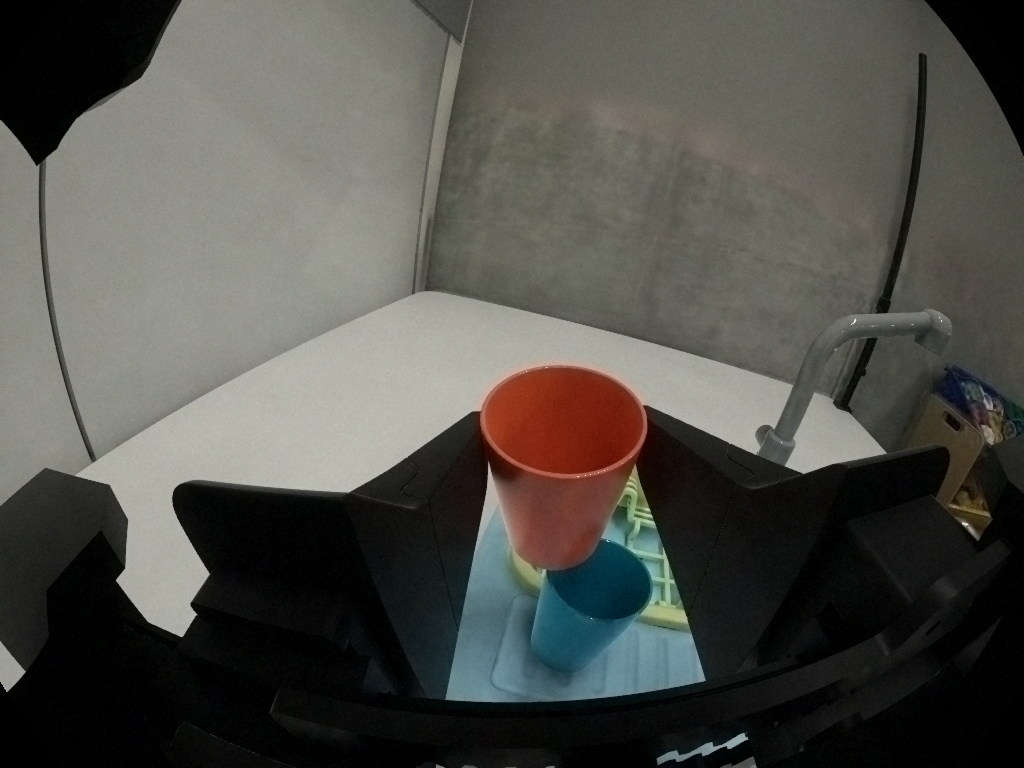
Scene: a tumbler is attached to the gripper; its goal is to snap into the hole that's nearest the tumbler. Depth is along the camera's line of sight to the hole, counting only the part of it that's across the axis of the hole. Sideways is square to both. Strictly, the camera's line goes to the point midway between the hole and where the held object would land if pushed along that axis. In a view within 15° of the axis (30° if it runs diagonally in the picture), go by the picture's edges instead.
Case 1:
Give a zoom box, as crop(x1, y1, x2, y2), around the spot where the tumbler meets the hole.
crop(380, 310, 710, 640)
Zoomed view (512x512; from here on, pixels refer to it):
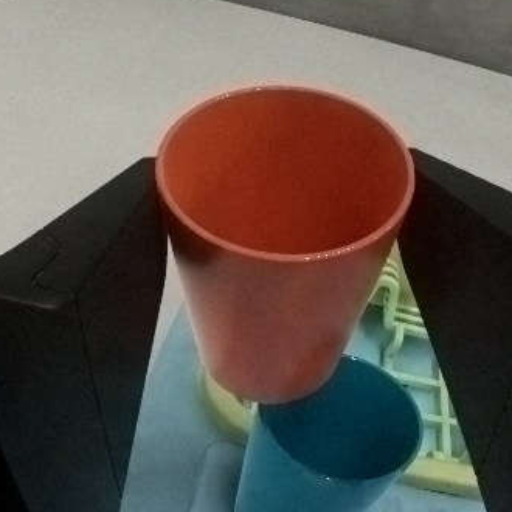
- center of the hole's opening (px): [343, 412]
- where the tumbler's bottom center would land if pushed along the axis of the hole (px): [253, 390]

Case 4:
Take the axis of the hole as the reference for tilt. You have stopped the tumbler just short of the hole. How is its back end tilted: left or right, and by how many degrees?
Left, 5.1°

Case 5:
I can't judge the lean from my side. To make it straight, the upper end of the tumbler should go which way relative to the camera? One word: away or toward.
away

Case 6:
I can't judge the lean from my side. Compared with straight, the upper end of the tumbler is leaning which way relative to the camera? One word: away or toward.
toward
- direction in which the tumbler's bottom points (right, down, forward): [0.03, 0.80, 0.60]
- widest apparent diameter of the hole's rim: 160 px
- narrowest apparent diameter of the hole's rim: 117 px
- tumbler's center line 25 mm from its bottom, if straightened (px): [298, 253]
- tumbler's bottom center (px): [269, 342]
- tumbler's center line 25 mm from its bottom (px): [276, 271]
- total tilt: 16.0°
